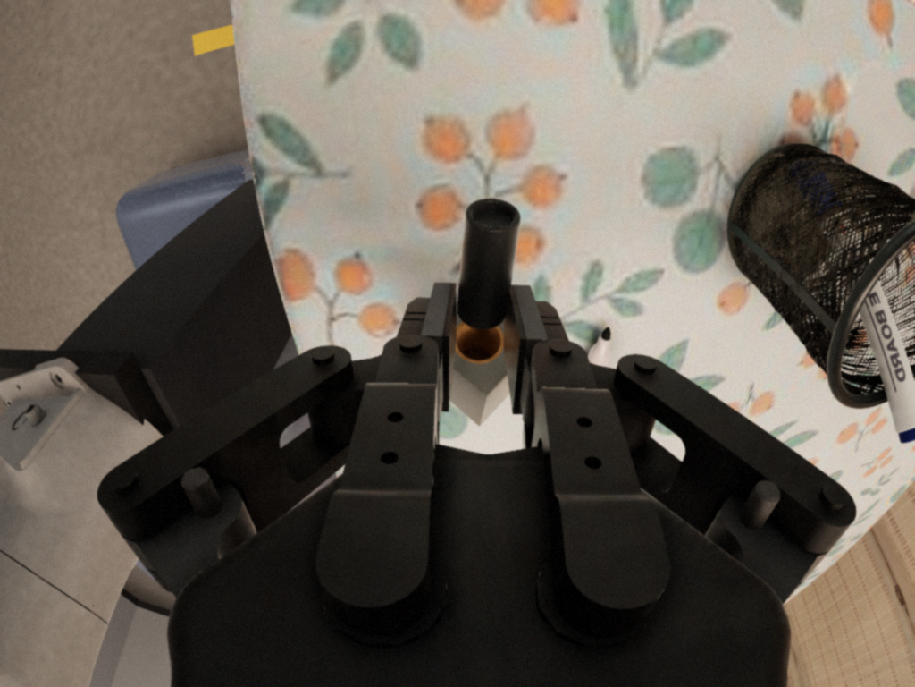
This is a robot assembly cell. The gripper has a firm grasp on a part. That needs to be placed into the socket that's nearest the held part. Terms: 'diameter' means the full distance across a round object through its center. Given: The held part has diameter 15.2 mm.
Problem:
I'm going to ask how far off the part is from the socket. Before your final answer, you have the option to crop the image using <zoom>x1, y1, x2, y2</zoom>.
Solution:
<zoom>320, 190, 600, 470</zoom>
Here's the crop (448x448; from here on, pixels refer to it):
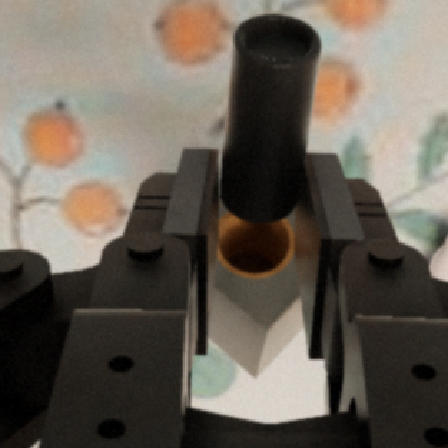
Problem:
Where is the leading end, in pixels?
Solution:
[259, 193]
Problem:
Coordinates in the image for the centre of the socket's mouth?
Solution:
[254, 240]
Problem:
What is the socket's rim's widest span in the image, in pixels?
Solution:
72 px
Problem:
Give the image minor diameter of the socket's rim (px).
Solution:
63 px
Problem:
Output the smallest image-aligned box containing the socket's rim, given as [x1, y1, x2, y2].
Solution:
[218, 209, 289, 273]
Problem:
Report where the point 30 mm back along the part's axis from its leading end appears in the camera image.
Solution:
[273, 73]
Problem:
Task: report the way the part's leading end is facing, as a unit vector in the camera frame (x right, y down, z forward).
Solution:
[-0.04, 0.60, 0.80]
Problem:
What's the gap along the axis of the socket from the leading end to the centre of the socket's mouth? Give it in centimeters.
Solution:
2.3 cm
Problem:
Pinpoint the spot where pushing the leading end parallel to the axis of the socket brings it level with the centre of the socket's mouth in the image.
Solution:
[251, 248]
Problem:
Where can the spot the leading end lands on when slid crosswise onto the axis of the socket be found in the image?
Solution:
[261, 185]
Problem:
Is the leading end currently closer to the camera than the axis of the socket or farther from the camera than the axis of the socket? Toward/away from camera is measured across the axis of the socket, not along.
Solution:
closer
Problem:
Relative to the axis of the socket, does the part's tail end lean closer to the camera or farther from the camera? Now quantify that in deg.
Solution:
farther, 10 degrees
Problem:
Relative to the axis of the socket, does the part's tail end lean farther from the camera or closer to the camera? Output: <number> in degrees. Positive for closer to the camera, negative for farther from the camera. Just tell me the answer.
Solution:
-10
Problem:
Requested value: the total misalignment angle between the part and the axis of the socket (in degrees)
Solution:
10 degrees
